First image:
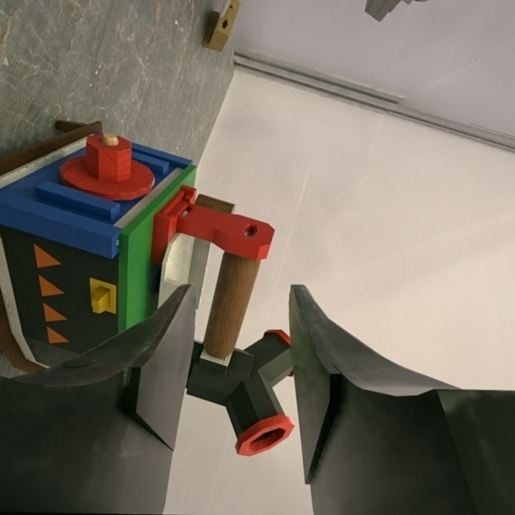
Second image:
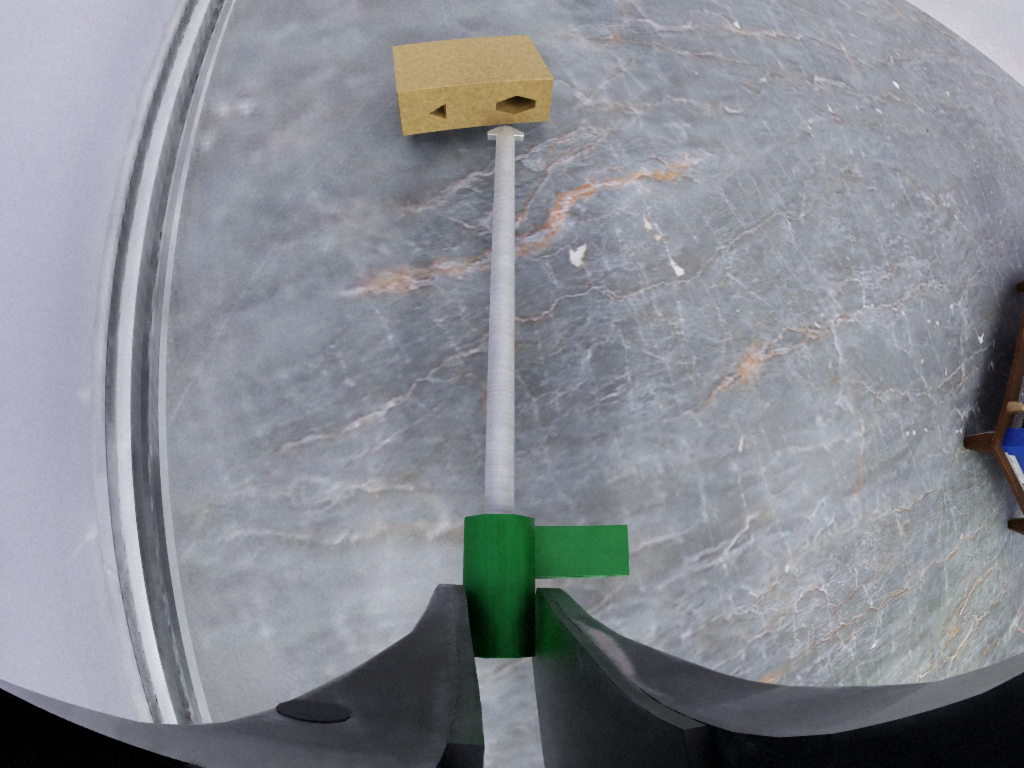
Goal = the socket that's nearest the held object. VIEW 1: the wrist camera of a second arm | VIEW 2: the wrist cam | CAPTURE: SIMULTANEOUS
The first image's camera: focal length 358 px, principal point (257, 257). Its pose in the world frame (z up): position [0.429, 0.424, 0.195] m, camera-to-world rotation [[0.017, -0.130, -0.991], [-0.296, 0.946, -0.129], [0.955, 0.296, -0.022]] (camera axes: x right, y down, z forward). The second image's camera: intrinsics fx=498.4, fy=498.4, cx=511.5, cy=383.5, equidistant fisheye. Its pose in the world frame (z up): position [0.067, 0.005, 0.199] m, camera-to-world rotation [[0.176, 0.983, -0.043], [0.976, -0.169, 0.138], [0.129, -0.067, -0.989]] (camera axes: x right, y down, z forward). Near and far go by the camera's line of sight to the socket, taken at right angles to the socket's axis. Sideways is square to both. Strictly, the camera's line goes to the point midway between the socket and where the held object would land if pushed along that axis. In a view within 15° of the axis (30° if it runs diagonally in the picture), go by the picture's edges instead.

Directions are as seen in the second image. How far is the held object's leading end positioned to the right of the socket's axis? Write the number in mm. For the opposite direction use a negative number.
-7.2
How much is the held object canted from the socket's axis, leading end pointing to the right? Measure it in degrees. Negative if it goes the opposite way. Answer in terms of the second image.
12
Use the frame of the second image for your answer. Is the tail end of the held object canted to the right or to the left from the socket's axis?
Left
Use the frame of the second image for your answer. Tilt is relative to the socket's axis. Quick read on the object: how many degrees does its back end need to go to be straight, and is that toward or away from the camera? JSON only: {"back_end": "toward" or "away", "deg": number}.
{"back_end": "away", "deg": 5}
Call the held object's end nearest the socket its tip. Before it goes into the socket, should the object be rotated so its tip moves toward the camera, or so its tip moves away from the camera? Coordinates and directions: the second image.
It should be rotated so its tip moves toward the camera.
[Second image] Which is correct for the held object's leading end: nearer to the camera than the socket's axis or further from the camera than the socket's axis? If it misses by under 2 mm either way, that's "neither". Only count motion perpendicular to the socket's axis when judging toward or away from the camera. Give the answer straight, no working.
Further
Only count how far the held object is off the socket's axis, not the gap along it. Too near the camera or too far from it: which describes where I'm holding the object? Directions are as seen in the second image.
Too far from it.
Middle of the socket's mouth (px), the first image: (225, 23)
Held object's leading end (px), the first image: (220, 16)
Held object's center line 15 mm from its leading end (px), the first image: (224, 8)
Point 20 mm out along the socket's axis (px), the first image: (229, 15)
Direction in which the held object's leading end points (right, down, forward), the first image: [-0.44, 0.21, 0.87]
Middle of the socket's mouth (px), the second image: (515, 105)
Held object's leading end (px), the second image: (505, 128)
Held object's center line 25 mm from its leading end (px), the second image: (504, 167)
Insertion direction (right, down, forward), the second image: [-0.21, -0.88, 0.41]
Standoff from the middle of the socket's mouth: 3.0 mm
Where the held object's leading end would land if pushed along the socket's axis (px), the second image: (504, 124)
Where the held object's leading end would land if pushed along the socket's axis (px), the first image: (220, 17)
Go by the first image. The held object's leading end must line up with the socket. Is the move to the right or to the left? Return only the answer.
Right
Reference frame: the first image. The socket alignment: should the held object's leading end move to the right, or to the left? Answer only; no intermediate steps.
Right
